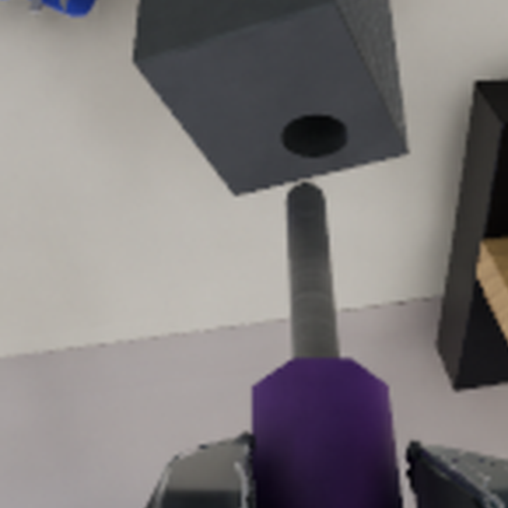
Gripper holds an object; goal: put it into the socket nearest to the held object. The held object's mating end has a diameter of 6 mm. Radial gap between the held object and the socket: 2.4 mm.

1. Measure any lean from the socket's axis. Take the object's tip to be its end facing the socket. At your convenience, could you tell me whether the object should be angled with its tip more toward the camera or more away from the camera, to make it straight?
Toward
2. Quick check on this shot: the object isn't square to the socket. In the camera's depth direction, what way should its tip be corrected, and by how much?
Toward the camera, 18°
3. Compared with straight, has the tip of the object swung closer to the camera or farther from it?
farther
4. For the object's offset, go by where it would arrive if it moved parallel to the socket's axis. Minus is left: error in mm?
-2 mm
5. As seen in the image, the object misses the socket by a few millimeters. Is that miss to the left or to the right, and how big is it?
To the left, 2 mm
